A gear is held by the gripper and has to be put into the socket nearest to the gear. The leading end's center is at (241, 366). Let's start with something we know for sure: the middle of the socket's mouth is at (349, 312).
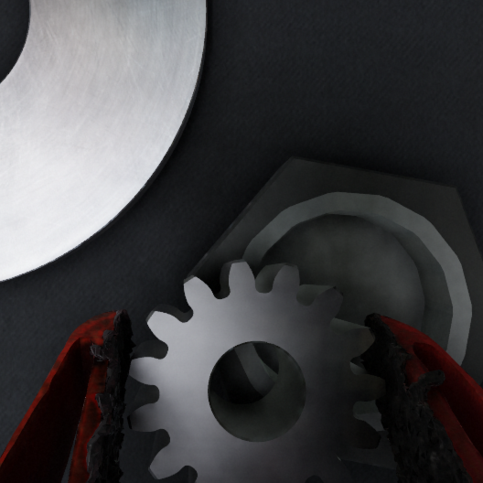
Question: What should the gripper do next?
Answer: Swing the gear's back end 4° down in the image, pivoting on its leading end. Move the gear 23.2 mm right and 10.5 mm up in the image. Then slide it straight in.
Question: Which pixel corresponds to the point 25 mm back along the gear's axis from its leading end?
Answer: (256, 390)
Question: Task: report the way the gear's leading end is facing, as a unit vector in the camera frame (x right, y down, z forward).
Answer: [-0.01, 0.10, 0.99]
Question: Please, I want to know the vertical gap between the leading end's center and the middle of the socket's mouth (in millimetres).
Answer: 4.1 mm
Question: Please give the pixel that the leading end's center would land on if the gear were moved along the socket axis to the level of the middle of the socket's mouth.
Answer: (240, 361)
